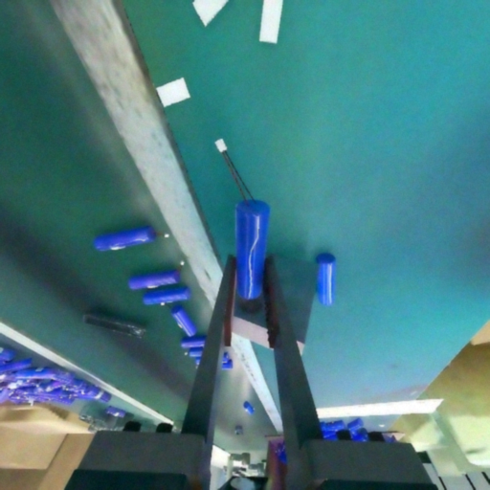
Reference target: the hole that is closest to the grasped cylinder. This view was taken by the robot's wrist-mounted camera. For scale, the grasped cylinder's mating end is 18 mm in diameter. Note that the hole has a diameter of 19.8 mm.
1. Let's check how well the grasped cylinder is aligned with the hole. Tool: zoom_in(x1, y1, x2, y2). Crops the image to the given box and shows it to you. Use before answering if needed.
zoom_in(180, 200, 320, 340)
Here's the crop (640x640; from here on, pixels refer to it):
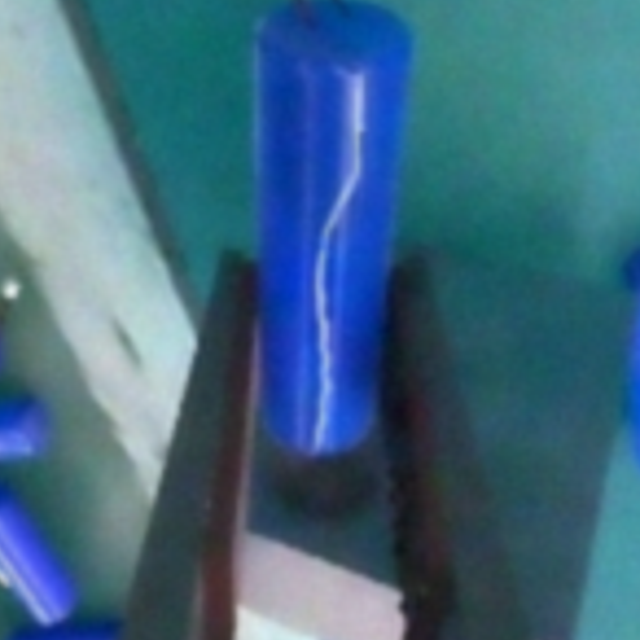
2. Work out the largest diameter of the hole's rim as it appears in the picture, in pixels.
121 px
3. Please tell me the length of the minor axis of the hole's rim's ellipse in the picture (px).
101 px
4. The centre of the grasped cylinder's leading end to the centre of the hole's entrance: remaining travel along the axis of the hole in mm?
10 mm
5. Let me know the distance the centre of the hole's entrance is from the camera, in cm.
14.6 cm
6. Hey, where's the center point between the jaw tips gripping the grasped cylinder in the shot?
[320, 310]
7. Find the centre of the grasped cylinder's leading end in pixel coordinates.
[317, 412]
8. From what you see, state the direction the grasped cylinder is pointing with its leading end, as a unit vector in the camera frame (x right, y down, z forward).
[-0.01, 0.80, 0.60]
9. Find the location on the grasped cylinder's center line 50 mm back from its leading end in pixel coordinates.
[327, 150]
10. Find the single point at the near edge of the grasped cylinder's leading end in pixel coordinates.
[319, 459]
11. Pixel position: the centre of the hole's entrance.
[323, 467]
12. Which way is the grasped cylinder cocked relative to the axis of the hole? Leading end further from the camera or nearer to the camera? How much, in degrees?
Further, 0.8 degrees
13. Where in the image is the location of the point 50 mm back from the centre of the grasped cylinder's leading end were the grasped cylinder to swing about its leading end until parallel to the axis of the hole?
[304, 148]
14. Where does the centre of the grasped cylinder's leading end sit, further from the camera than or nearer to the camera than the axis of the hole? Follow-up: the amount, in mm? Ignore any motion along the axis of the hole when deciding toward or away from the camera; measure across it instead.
Further, 3 mm
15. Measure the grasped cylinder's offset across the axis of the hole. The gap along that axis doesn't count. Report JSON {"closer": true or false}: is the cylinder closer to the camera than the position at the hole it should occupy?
{"closer": false}
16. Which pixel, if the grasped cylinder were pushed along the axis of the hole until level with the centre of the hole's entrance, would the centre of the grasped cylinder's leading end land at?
[319, 452]
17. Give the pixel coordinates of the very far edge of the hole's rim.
[321, 419]
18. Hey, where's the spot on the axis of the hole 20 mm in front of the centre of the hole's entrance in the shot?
[319, 384]
